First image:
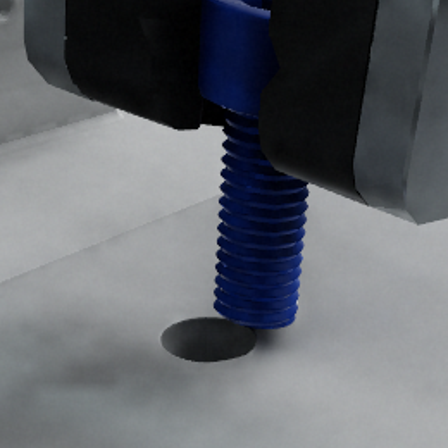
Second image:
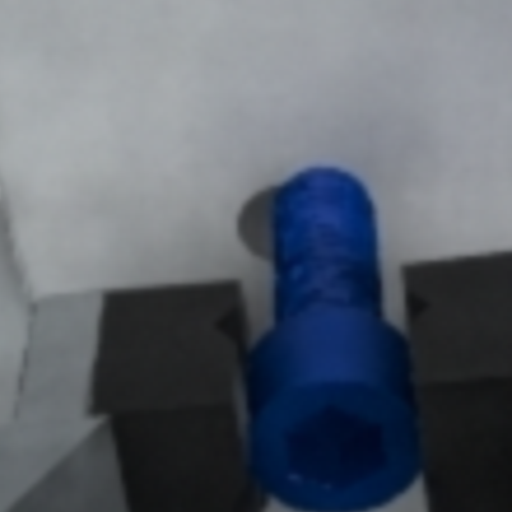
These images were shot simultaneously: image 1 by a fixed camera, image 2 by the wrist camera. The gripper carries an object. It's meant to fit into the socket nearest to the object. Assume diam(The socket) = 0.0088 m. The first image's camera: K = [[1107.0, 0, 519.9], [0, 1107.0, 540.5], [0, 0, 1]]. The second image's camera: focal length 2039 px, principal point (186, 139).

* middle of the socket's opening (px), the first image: (208, 338)
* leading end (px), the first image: (255, 313)
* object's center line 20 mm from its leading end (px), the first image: (271, 105)
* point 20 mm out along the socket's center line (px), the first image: (198, 135)
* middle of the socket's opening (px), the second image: (292, 226)
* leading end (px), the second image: (323, 209)
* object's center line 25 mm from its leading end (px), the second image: (334, 419)
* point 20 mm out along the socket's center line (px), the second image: (295, 409)
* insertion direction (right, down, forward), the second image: [0.03, -0.64, 0.76]
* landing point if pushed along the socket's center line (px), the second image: (322, 190)
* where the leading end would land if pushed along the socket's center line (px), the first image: (255, 334)

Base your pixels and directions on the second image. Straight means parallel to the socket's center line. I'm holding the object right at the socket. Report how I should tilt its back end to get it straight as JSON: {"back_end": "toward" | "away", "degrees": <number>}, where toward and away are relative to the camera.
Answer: {"back_end": "away", "degrees": 7}

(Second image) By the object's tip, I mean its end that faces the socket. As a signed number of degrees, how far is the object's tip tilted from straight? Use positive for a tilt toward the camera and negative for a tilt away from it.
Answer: -7°

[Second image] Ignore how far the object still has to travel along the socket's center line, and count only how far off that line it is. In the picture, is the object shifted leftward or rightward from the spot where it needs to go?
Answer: It's shifted rightward.

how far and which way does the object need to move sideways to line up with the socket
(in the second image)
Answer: 2.5 mm left

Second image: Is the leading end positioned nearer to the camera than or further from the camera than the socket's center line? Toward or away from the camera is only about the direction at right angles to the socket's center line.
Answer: nearer

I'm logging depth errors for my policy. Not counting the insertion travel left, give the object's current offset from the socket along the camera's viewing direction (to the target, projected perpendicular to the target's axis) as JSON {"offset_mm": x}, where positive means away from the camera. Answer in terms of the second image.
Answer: {"offset_mm": -3.9}

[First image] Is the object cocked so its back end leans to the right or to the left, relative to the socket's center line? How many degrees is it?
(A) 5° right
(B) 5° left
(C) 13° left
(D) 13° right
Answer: A

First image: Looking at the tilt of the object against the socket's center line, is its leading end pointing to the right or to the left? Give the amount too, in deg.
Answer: left, 5°
